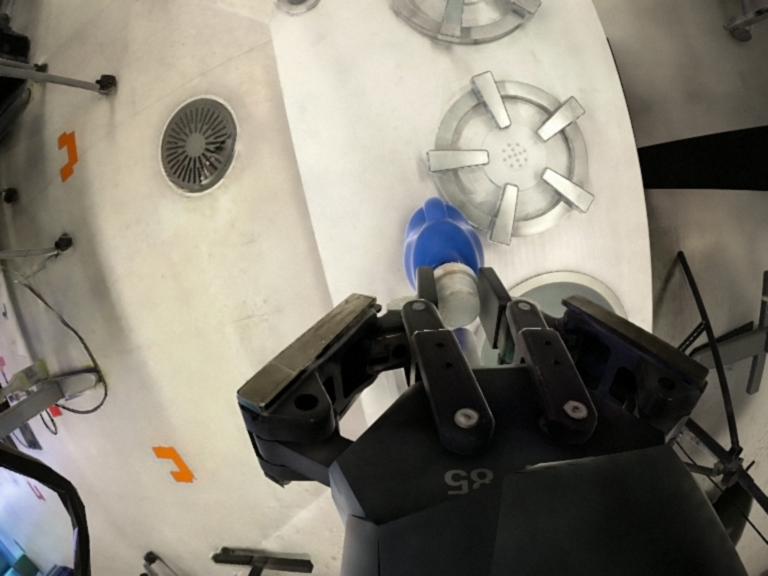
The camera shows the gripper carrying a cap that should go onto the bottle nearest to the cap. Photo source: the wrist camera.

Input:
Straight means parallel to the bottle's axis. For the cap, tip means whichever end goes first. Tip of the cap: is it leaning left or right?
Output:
Left.
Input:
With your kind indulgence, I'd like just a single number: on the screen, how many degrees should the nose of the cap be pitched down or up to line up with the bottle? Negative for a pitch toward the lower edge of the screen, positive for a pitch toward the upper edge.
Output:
-13°
